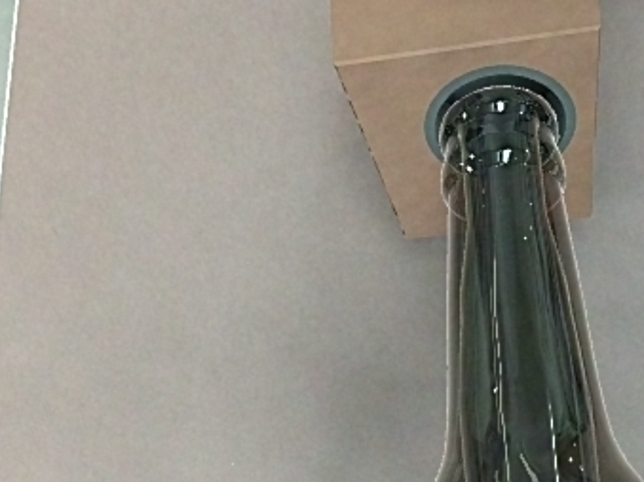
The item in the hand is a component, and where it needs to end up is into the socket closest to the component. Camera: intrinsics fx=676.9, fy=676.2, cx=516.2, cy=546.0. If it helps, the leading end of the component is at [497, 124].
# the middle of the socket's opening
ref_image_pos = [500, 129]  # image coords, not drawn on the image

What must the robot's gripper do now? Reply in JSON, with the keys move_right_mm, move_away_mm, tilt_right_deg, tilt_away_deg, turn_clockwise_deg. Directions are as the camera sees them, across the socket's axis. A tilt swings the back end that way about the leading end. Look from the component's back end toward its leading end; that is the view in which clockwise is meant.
{"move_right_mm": 0.5, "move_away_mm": 6.5, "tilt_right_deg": -1, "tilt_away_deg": -5, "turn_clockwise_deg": 0}
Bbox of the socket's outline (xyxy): [435, 74, 566, 173]
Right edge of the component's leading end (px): [556, 118]
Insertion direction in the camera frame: [-0.08, -0.99, 0.14]
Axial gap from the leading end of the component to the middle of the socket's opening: 4.4 mm
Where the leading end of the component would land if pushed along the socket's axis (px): [496, 106]
